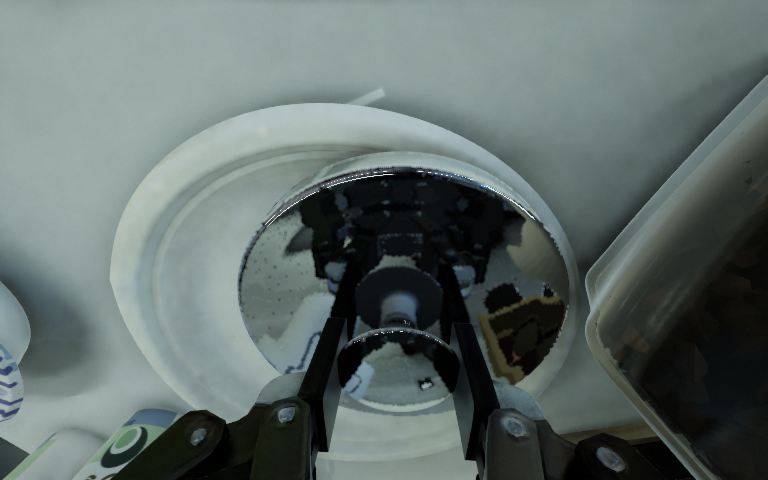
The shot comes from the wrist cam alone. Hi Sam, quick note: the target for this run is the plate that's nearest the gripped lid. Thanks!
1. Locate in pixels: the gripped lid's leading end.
(398, 299)
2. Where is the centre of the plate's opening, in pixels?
(345, 346)
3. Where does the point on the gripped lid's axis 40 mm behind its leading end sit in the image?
(397, 381)
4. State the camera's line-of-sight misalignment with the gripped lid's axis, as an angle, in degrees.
41 degrees
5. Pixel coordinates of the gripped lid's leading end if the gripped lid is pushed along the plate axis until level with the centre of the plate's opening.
(398, 294)
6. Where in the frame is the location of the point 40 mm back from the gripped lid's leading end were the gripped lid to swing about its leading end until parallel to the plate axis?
(398, 379)
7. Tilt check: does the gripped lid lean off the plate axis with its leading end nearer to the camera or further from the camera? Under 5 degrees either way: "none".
none
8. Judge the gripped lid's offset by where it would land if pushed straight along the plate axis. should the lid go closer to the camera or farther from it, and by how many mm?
farther from the camera, 37 mm
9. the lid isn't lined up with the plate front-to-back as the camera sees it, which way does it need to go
back, away from the camera
